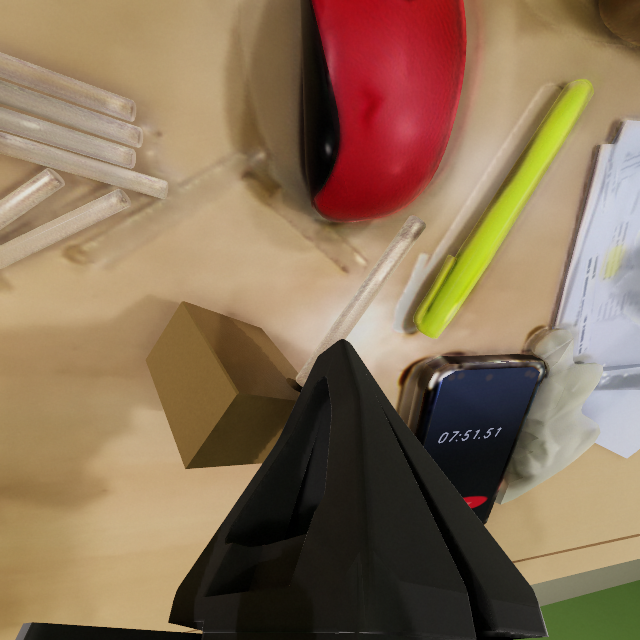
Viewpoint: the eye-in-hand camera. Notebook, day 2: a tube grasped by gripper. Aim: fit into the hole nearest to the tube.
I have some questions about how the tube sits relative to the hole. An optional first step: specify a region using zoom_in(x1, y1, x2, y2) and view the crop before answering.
zoom_in(260, 330, 380, 450)
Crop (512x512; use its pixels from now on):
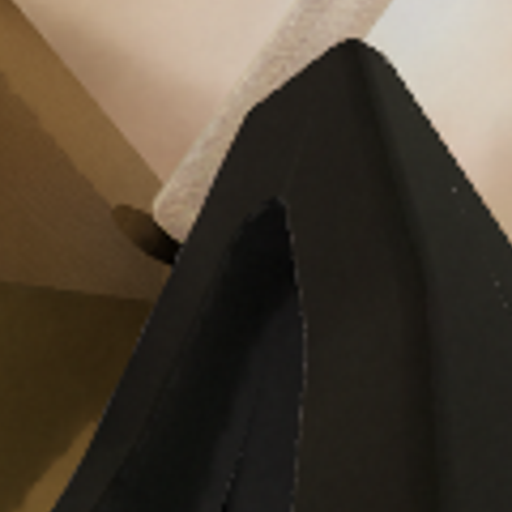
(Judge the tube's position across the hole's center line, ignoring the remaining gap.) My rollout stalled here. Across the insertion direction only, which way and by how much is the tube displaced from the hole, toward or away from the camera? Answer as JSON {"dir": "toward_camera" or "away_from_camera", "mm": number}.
{"dir": "toward_camera", "mm": 2.0}
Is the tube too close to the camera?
Yes.
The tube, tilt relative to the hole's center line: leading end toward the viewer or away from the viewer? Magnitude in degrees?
Toward, 1°
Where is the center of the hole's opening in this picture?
[151, 235]
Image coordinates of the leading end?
[180, 229]
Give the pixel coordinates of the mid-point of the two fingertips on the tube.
[316, 82]
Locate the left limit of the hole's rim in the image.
[113, 207]
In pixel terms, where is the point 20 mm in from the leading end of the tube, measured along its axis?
[309, 47]
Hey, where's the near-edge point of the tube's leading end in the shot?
[172, 239]
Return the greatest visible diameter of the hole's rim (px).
95 px
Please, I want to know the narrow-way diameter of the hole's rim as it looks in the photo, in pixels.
35 px
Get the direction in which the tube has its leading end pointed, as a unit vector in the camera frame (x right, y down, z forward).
[-0.57, 0.81, 0.14]
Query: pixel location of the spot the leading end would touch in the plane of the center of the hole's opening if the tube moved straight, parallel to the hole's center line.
[162, 253]
